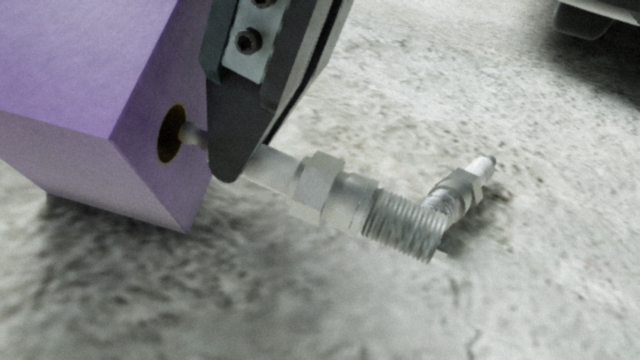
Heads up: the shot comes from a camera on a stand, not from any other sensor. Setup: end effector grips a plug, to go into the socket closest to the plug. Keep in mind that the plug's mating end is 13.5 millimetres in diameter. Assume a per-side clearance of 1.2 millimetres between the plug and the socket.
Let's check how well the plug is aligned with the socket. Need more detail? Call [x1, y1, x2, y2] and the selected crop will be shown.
[70, 10, 330, 270]
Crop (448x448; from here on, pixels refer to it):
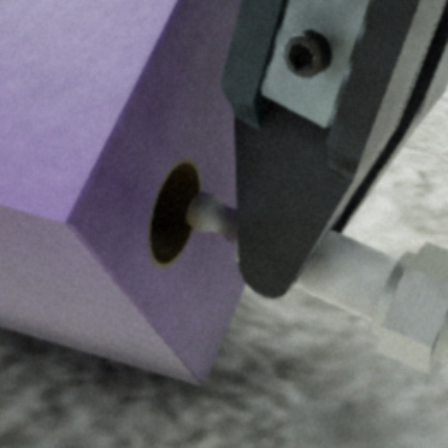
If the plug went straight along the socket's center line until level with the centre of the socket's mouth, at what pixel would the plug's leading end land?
(187, 205)
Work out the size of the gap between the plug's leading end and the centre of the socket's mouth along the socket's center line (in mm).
1.4 mm
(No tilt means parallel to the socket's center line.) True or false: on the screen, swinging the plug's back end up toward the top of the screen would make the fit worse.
False
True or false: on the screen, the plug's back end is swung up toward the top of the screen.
False
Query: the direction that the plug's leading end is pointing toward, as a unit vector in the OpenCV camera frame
[-0.91, -0.39, 0.14]
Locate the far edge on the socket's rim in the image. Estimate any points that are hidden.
(195, 218)
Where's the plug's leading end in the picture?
(196, 208)
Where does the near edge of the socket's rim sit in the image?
(154, 208)
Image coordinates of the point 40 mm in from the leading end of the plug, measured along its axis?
(427, 307)
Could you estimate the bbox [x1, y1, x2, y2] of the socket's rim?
[150, 162, 199, 264]
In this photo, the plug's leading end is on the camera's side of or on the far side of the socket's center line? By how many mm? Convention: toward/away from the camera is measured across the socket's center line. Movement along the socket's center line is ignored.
Far side, 3.7 mm
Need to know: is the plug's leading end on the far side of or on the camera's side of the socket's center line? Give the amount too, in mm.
Far side, 3.7 mm
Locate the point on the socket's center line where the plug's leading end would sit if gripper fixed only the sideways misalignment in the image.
(184, 216)
